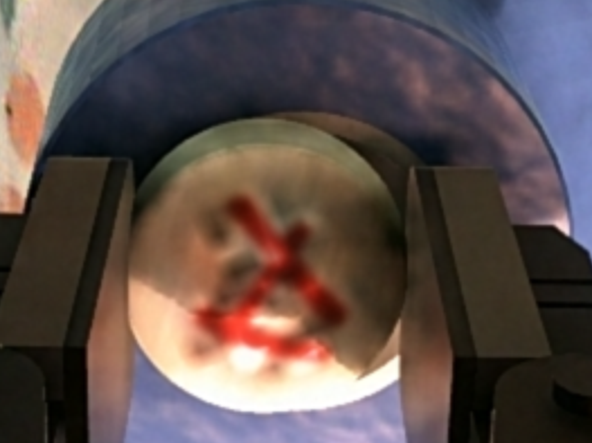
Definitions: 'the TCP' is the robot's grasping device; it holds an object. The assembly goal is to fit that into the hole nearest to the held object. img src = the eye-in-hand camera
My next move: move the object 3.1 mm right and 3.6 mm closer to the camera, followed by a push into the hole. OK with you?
Not yet. That move goes the wrong way. Swing the object's tail end 7 degrees farther from the camera, pivoting on its leading end. Shift the object 3.1 mm right and 3.6 mm farther from the camera. Then push it straight in.
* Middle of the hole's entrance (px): (298,266)
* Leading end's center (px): (263,246)
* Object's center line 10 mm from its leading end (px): (263,284)
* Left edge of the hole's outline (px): (154,276)
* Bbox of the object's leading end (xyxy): [126, 114, 399, 373]
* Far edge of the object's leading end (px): (271,373)
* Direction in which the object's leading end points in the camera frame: [-0.03, -0.31, 0.95]
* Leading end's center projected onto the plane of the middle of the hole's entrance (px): (262,232)
